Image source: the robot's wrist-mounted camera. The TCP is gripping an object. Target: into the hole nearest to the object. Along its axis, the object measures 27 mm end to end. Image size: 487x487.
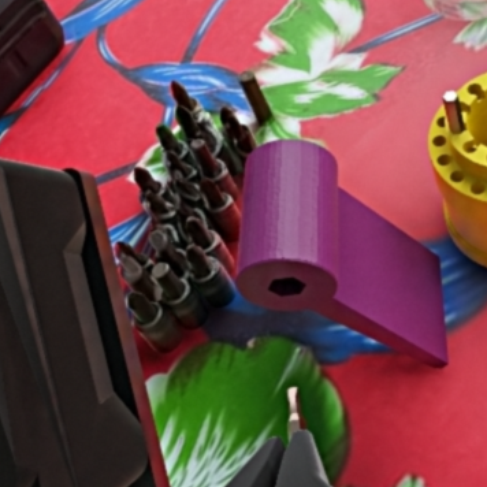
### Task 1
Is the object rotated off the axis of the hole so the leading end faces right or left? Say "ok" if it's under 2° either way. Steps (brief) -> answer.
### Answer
Leading end at [292, 388]
10 mm back along its center line: [296, 427]
If it were straight, that would be at [290, 429]
The difference has a component of 6.0 px right
At about 4.38 px/mm, that's 6.0 / 4.38 = 1.4 mm
Its rear end leans asin(1.4 / 10) = 8° that way, so its leading end points left
=> left
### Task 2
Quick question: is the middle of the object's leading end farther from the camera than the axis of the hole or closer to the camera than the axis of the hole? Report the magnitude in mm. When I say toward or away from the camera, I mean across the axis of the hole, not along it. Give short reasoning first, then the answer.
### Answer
Leading end at [292, 388], hole at [286, 286]
Gap along the axis ≈ 29.2 mm
Pushed straight in, it lands at [295, 280]
Its miss has a component of 6.7 px closer to the camera
Scale that way ≈ 1.95 px/mm
Offset = 6.7 / 1.95 = 3.4 mm
=> 3.4 mm closer
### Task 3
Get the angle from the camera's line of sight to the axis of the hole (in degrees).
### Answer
60
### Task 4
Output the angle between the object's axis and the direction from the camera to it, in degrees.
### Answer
62
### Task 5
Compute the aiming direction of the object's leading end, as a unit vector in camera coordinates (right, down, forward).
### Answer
[-0.14, -0.74, 0.66]
